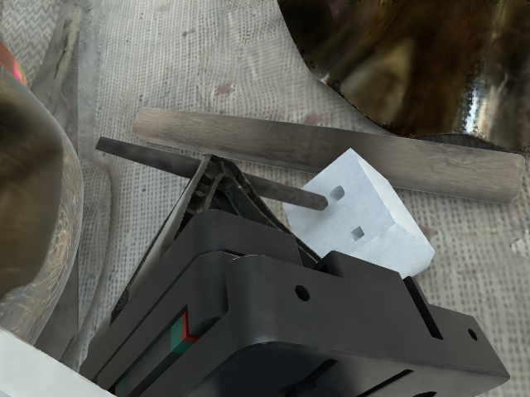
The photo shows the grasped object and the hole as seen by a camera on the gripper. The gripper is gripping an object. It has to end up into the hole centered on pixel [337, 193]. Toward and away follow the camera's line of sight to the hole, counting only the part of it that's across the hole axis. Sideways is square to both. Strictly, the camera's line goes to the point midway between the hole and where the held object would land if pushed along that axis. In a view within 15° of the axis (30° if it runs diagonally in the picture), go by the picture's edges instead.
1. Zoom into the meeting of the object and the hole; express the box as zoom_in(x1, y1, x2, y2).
zoom_in(260, 140, 370, 250)
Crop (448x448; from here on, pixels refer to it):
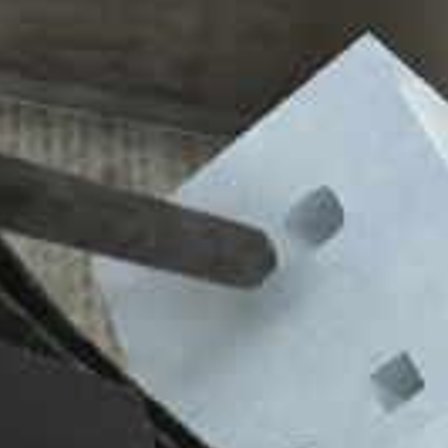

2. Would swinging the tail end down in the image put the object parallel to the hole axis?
no

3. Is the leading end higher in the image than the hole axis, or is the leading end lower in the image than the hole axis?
lower

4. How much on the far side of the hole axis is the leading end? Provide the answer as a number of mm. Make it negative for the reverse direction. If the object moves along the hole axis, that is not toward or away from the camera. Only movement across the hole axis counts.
-5

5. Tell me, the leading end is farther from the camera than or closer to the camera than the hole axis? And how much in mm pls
5 mm closer
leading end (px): (257, 261)
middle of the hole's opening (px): (313, 220)
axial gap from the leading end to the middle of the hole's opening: 10 mm
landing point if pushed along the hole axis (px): (302, 290)
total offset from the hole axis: 10 mm
